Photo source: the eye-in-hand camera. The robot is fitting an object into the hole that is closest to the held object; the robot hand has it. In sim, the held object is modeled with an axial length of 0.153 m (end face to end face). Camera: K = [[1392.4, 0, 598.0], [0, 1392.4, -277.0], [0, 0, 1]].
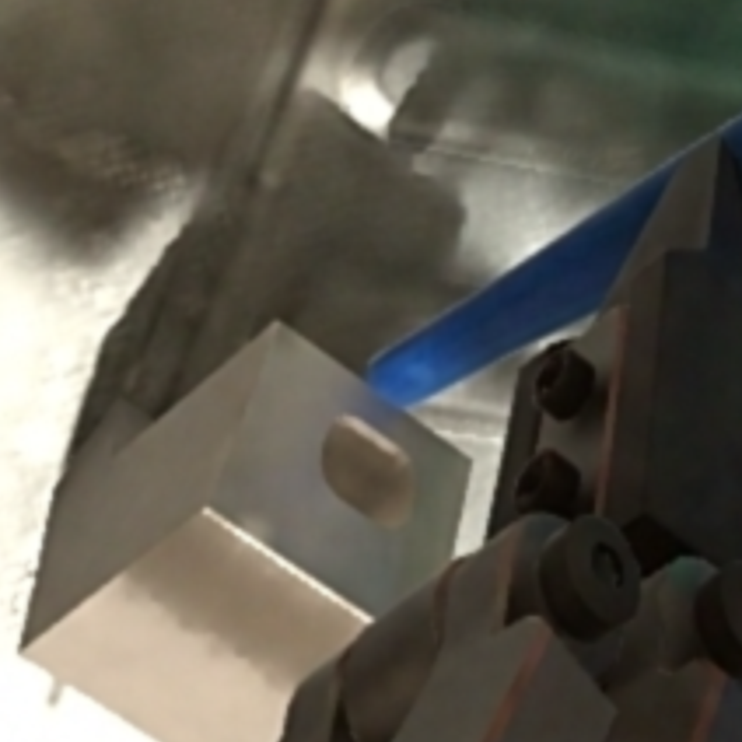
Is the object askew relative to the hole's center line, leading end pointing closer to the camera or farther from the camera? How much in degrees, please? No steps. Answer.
Farther, 11 deg
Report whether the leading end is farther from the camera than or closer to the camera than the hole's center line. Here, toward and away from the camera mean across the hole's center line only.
Farther
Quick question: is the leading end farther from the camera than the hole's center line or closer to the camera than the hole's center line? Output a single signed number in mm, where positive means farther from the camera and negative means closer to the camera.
+10.1
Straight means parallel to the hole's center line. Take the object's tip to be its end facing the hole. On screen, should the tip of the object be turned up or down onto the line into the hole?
down
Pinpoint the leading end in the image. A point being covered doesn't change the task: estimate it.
(386, 385)
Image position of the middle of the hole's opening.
(369, 471)
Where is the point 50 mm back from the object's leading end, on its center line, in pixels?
(603, 260)
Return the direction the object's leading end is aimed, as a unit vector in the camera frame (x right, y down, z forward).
[-0.61, 0.57, 0.55]
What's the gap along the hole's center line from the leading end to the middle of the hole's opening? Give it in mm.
0.6 mm
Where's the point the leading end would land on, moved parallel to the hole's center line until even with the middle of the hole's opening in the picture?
(384, 387)
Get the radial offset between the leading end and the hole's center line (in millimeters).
12.7 mm
